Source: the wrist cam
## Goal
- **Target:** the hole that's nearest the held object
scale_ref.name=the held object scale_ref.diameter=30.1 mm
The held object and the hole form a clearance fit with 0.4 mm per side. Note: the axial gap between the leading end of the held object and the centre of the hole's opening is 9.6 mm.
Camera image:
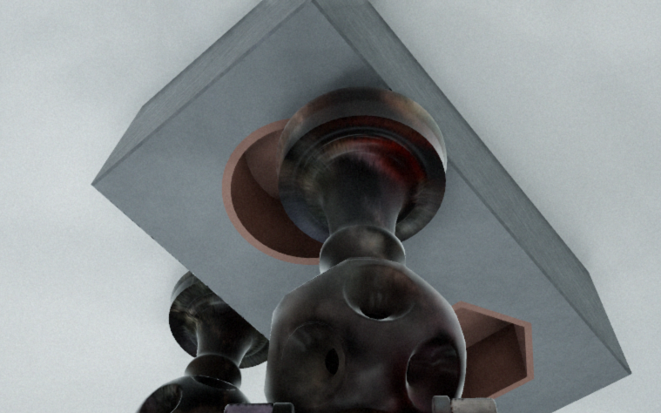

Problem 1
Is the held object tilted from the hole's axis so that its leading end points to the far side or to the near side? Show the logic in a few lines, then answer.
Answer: Leading end at (360, 158)
50 mm back along its center line: (367, 383)
If it were straight, that would be at (356, 353)
The difference has a component of 30.8 px to the far side
At about 5.97 px/mm, that's 30.8 / 5.97 = 5.2 mm
Its rear end leans asin(5.2 / 50) = 6° that way, so its leading end points to the near side
=> Near side

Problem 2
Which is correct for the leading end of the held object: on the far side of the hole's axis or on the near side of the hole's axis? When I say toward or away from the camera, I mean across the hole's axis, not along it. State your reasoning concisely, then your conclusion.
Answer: Leading end at (360, 158), hole at (306, 195)
Gap along the axis ≈ 9.6 mm
Pushed straight in, it lands at (361, 135)
Its miss has a component of 65.3 px to the near side
Scale that way ≈ 4.48 px/mm
Offset = 65.3 / 4.48 = 14.6 mm
=> Near side

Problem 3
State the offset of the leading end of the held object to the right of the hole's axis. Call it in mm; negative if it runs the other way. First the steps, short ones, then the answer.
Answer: Leading end at (360, 158), hole at (306, 195)
Gap along the axis ≈ 9.6 mm
Pushed straight in, it lands at (361, 135)
Its miss has a component of 48.7 px right
Scale that way ≈ 5.09 px/mm
Offset = 48.7 / 5.09 = 9.6 mm
=> +9.6
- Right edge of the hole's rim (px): (383, 202)
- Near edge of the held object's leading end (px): (370, 83)
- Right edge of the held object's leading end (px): (444, 164)
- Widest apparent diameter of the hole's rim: 153 px
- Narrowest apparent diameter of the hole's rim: 131 px
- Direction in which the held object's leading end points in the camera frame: [0.02, -0.62, 0.79]
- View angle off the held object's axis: 34 degrees
